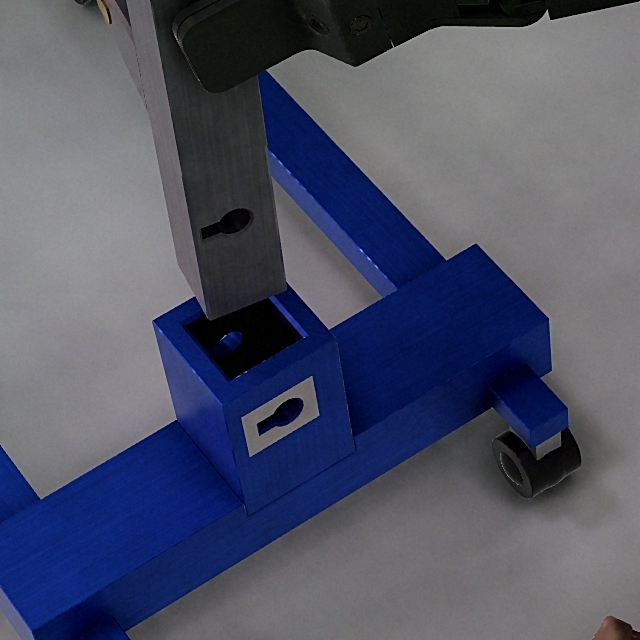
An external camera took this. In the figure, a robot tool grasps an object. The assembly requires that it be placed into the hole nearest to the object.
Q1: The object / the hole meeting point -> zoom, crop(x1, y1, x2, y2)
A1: crop(100, 90, 480, 470)
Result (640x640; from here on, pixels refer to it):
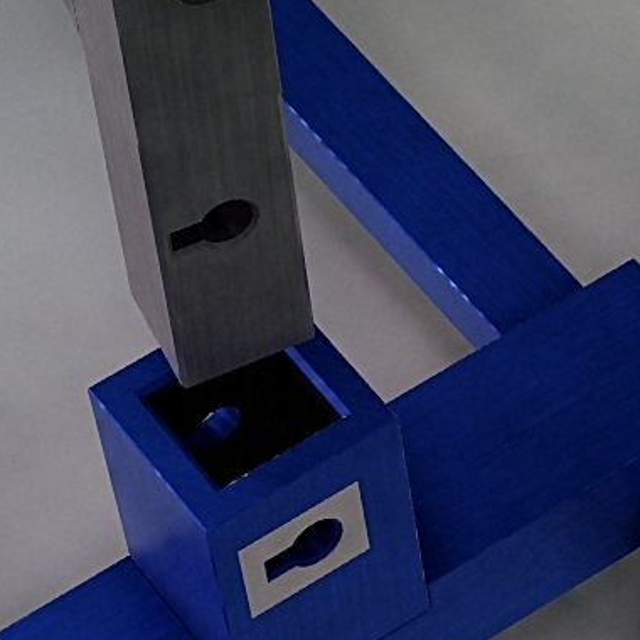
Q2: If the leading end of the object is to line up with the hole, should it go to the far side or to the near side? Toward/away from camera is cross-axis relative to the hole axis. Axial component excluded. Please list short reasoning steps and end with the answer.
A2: Bottom at (223, 316), hole at (241, 403)
Gap along the axis ≈ 13.5 mm
Pushed straight in, it lands at (235, 376)
Its miss has a component of 26.7 px to the far side
Scale that way ≈ 5.54 px/mm
Offset = 26.7 / 5.54 = 4.8 mm
Final answer: near side
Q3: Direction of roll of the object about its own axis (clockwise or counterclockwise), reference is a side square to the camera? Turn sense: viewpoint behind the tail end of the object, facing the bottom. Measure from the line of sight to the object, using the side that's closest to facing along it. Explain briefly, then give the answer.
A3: Across its bottom, its midline runs from (156, 343) to (289, 290)
Square to the camera, that would run from (151, 328) to (294, 304)
So it's rolled about 16° counterclockwise
Final answer: counterclockwise
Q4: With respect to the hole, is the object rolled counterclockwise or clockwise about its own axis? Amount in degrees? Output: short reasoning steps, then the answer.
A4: Across its bottom, its midline runs from (156, 343) to (289, 290)
Matched to the hole, that would run from (161, 350) to (283, 283)
So it's rolled about 9° clockwise
Final answer: clockwise, 9°
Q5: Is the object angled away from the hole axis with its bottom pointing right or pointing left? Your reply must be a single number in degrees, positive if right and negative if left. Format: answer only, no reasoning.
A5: -1
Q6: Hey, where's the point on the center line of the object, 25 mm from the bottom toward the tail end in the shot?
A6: (203, 198)
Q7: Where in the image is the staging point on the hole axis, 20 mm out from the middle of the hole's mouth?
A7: (222, 313)
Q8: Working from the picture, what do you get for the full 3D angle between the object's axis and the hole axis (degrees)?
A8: 1°
